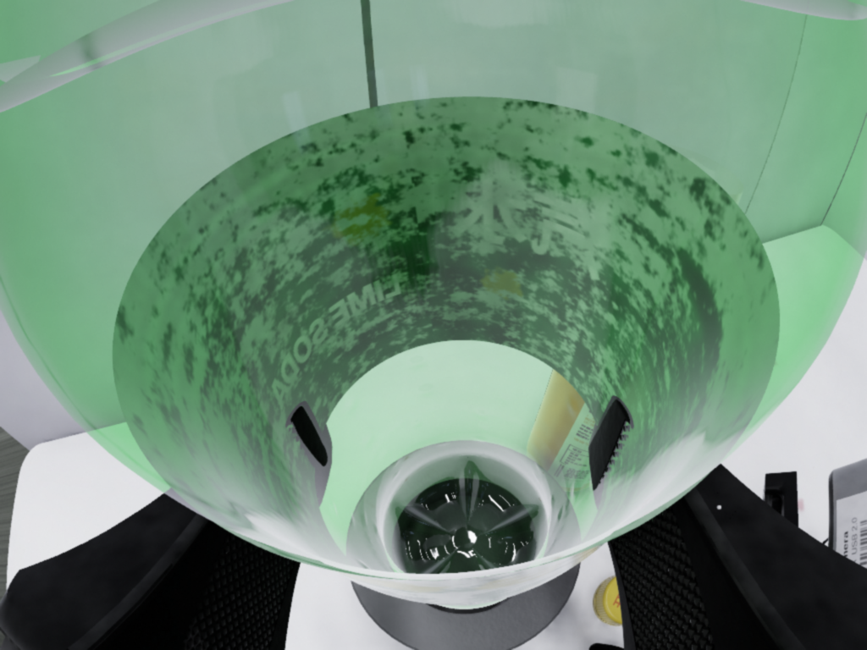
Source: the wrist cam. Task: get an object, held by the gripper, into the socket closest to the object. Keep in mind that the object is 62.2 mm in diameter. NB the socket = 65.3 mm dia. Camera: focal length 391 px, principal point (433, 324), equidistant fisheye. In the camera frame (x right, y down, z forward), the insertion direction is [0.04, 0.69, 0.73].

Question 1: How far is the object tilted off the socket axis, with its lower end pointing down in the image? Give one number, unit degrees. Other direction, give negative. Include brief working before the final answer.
Lower end at (466, 541)
50 mm back along its center line: (464, 514)
If it were straight, that would be at (472, 510)
The difference has a component of 3.1 px down in the image
At about 2.9 px/mm, that's 3.1 / 2.9 = 1.1 mm
Its rear end leans asin(1.1 / 50) = 1° that way, so its lower end points up in the image
=> -1

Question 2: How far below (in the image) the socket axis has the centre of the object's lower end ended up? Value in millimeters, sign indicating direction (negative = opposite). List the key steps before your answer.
Lower end at (466, 541), socket at (465, 543)
Gap along the axis ≈ 4.5 mm
Pushed straight in, it lands at (466, 542)
Its miss has a component of 0.8 px up in the image
Scale that way ≈ 2.1 px/mm
Offset = 0.8 / 2.1 = 0.4 mm
=> -0.4

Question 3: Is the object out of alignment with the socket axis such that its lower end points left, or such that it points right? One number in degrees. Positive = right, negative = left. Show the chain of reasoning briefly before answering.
Lower end at (466, 541)
50 mm back along its center line: (464, 514)
If it were straight, that would be at (472, 510)
The difference has a component of 8.7 px left
At about 3.12 px/mm, that's 8.7 / 3.12 = 2.8 mm
Its rear end leans asin(2.8 / 50) = 3° that way, so its lower end points right
=> 3

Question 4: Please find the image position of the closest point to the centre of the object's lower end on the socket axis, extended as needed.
(465, 541)
